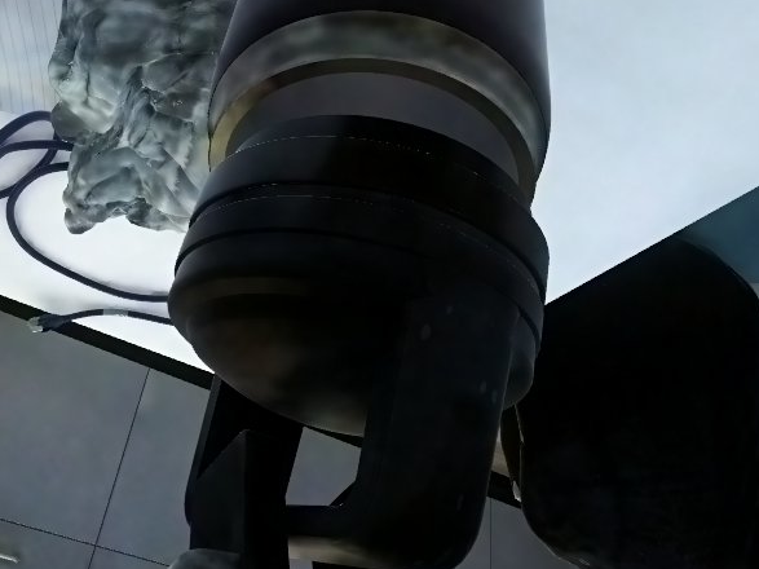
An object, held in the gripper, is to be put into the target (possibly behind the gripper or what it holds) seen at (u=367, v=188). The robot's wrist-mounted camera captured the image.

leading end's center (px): [374, 214]
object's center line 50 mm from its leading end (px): [327, 426]
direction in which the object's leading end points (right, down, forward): [0.23, -0.87, 0.43]
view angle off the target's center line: 49°
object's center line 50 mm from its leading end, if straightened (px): [350, 417]
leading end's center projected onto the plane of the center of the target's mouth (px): [378, 180]
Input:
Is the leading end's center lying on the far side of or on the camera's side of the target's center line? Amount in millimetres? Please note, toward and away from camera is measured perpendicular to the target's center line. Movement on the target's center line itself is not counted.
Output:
camera's side, 3 mm
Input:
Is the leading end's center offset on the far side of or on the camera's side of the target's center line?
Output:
camera's side
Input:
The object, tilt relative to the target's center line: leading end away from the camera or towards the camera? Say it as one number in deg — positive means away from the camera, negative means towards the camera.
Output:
-9
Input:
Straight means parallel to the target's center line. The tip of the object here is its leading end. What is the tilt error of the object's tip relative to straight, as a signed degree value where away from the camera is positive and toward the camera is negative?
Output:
-9°
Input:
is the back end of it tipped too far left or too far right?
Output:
left
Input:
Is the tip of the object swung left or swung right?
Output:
It's swung right.
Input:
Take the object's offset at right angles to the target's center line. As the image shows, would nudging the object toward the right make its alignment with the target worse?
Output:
Yes
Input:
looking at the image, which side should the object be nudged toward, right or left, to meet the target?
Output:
left
